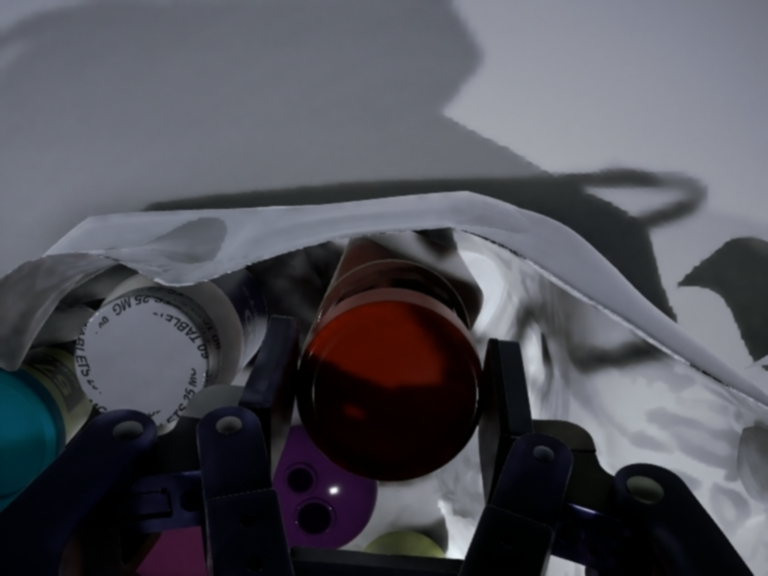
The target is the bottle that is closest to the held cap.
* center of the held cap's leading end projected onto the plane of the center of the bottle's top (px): (390, 362)
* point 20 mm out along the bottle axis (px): (392, 368)
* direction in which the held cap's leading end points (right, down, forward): [0.01, -0.21, 0.98]
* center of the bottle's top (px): (392, 348)
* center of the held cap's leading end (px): (390, 376)
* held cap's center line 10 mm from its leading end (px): (390, 389)

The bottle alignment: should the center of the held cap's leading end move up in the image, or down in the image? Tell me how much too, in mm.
up, 3.7 mm

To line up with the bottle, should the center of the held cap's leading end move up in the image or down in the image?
up

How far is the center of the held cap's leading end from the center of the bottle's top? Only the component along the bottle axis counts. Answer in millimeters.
Can't tell exactly when looking along the axis: about 0 to 19 mm. A side view would settle it.
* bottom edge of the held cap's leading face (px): (390, 460)
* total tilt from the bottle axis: 2°
